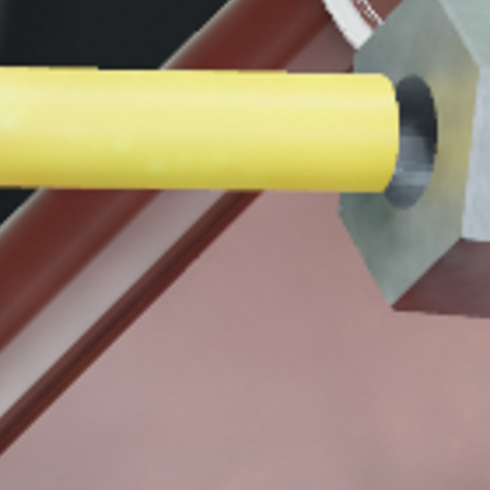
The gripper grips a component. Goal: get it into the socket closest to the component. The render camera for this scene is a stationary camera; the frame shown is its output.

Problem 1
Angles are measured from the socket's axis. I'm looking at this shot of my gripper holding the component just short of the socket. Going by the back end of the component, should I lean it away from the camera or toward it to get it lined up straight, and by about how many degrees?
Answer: Toward the camera, 6°
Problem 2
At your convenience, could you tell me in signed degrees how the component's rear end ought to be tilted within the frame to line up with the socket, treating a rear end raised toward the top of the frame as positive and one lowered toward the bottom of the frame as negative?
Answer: +4°
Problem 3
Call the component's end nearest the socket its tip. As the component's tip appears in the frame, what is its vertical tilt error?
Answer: Tip tilted up
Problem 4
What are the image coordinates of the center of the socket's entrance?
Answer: (407, 142)
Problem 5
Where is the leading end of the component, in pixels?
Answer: (379, 133)
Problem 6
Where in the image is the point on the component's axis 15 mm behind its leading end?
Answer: (201, 130)
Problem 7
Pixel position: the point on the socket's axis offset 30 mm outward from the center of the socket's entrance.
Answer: (66, 110)
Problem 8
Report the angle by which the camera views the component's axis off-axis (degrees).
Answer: 71
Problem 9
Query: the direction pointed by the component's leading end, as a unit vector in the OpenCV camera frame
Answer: [0.95, 0.01, 0.31]
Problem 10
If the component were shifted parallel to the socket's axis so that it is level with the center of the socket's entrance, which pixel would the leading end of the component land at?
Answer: (409, 136)
